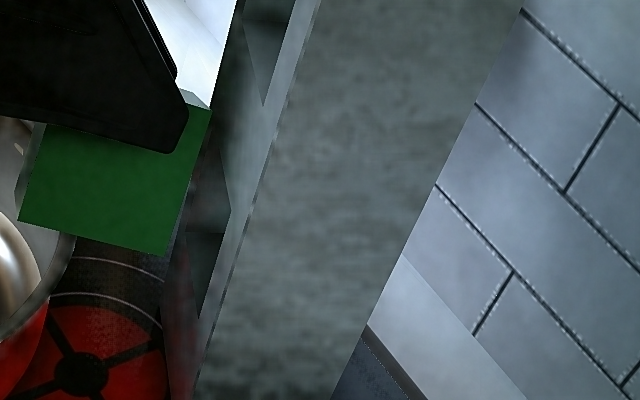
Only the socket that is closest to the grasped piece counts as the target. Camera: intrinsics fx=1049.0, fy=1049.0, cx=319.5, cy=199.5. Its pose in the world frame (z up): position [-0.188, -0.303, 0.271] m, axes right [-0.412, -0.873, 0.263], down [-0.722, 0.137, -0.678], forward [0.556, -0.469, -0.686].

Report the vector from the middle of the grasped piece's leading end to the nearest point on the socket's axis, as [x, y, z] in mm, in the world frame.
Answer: [-7.2, 1.7, -11.0]

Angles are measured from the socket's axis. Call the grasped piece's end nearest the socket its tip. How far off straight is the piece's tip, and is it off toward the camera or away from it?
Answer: 3°, away from the camera

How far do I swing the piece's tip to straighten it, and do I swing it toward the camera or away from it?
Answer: 3°, toward the camera

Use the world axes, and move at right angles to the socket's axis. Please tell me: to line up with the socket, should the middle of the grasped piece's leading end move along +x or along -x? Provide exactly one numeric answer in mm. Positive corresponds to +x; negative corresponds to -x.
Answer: -7

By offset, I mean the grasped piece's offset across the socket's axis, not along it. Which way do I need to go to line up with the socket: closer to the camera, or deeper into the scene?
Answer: Deeper into the scene.

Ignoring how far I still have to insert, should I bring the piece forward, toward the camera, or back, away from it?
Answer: I should bring it back.

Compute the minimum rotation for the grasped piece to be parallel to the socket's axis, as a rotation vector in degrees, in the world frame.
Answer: [-11, 2, 8]

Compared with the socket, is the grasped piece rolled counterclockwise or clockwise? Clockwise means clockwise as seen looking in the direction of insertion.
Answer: Counterclockwise

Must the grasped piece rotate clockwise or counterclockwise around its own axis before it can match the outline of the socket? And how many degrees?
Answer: Clockwise, 32 degrees

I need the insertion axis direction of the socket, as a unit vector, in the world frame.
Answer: [-0.23, -0.97, 0.00]

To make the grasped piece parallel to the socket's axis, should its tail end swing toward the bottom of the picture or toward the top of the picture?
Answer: Down

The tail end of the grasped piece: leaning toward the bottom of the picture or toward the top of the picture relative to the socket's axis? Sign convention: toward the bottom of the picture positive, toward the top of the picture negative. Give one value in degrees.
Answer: -13

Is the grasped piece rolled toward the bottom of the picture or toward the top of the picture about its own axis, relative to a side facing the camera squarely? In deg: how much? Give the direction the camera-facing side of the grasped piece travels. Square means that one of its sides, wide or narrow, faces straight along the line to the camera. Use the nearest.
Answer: Down, 11 degrees
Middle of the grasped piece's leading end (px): (179, 172)
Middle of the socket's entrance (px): (205, 222)
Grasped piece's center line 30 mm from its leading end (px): (64, 140)
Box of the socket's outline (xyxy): [184, 121, 231, 320]
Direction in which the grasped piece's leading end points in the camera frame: [0.90, 0.26, 0.36]
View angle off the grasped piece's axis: 77 degrees
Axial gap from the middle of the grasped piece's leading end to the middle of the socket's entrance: 8 mm
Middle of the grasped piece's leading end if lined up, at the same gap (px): (174, 221)
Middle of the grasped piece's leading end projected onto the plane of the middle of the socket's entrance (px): (210, 173)
